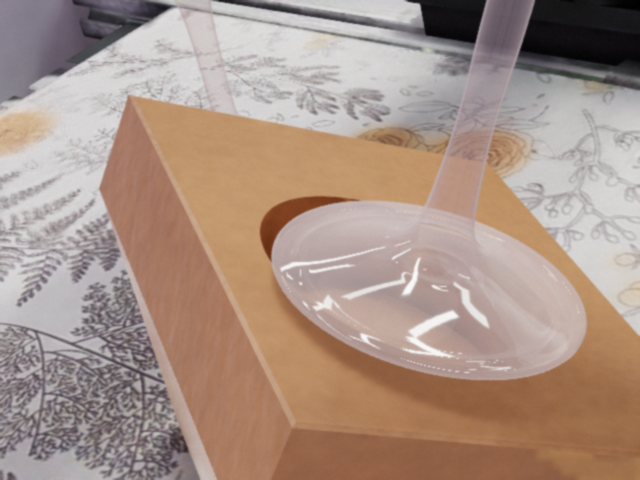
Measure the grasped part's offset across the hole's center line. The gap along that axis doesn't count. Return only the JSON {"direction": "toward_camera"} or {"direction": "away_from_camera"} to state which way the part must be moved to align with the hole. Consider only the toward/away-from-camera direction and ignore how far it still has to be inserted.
{"direction": "away_from_camera"}
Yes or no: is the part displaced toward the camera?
Yes
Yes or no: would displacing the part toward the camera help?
No
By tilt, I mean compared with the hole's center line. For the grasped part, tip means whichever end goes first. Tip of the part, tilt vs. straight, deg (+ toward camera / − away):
-5°
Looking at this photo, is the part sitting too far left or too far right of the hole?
It's sitting too far right.
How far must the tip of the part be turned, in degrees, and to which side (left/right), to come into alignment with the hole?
7 degrees, left
